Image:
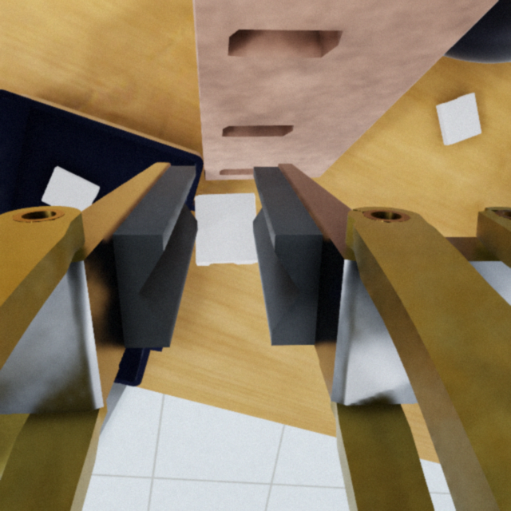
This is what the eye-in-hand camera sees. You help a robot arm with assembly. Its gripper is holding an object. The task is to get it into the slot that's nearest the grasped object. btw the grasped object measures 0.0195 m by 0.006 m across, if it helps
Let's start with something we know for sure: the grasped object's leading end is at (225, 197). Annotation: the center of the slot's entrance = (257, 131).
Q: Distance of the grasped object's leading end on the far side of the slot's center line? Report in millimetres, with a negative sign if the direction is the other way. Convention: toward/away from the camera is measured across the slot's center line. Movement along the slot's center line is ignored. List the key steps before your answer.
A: Leading end at (225, 197), slot at (257, 131)
Gap along the axis ≈ 23.3 mm
Pushed straight in, it lands at (222, 127)
Its miss has a component of 5.3 px closer to the camera
Scale that way ≈ 1.05 px/mm
Offset = 5.3 / 1.05 = 5.0 mm
=> -5.0
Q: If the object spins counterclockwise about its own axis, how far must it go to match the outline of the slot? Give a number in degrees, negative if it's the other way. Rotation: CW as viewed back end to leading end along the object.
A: -4
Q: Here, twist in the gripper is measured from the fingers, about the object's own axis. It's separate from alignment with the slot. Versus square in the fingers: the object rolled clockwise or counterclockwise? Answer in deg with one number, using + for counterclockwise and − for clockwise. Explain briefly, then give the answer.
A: Across its leading end, its midline runs from (195, 198) to (255, 196)
Square in the fingers, that would run from (195, 197) to (255, 196)
So it's rolled about 2° counterclockwise
=> +2
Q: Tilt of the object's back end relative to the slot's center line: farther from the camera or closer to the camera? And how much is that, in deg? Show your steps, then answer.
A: If it were straight, the object would be seen about 79° from end-on
It's seen about 70° from end-on
Its back end leans 79 - 70 = 9° closer to the camera, so its leading end points farther from the camera
=> Closer, 9°
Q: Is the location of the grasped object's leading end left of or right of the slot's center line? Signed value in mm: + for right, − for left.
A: -11.9
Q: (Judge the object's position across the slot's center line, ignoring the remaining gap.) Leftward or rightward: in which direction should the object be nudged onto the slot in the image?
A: Rightward
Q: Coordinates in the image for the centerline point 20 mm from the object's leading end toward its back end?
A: (227, 256)
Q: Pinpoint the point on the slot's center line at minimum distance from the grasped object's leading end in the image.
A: (261, 198)
